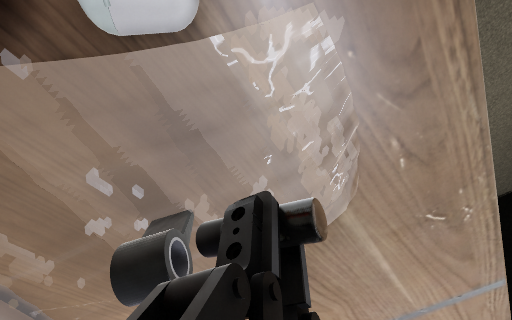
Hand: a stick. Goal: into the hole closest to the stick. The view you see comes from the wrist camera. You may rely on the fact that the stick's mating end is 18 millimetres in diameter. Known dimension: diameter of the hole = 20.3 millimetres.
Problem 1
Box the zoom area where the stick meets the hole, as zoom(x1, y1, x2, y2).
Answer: zoom(120, 100, 340, 320)
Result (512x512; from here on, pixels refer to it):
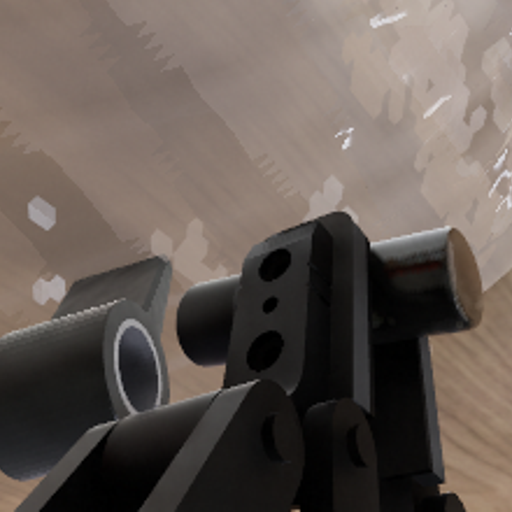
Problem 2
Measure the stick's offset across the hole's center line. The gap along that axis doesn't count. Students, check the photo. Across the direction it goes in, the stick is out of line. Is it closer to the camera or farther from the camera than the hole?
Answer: Closer
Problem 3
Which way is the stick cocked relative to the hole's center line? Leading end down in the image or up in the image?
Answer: up
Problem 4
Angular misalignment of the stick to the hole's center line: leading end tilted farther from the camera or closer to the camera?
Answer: farther
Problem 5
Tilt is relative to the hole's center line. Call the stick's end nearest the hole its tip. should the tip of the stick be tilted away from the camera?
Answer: no
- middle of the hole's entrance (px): (139, 369)
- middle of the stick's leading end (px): (202, 325)
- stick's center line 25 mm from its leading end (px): (295, 307)
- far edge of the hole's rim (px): (156, 363)
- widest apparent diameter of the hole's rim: 90 px
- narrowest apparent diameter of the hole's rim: 38 px
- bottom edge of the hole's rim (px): (148, 414)
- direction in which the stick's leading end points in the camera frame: [-0.84, 0.28, 0.46]
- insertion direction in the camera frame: [-0.95, 0.30, 0.08]
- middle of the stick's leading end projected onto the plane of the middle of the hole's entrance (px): (118, 349)
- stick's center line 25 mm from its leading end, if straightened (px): (308, 293)
